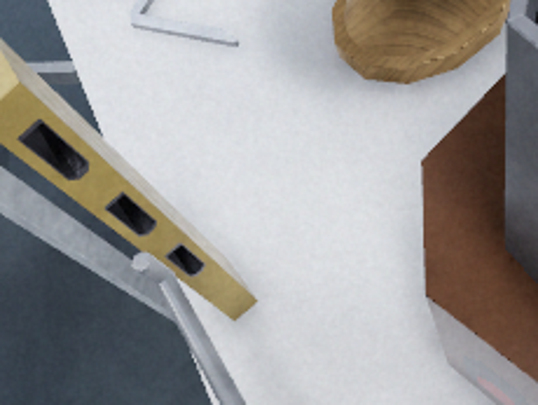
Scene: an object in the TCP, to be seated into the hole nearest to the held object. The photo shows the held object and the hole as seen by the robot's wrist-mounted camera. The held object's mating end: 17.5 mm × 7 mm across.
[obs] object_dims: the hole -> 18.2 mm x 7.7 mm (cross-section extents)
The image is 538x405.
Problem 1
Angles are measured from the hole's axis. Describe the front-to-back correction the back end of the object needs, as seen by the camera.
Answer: Leaning toward the camera
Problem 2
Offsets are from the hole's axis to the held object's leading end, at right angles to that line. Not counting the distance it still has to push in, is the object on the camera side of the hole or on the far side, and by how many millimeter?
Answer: On the far side, 8.7 mm.
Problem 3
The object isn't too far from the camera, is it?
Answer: Yes, it is.
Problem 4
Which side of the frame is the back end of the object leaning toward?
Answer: Left
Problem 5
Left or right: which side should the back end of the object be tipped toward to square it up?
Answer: Right
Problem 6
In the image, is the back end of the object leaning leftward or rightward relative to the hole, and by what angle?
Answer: Leftward, 3°
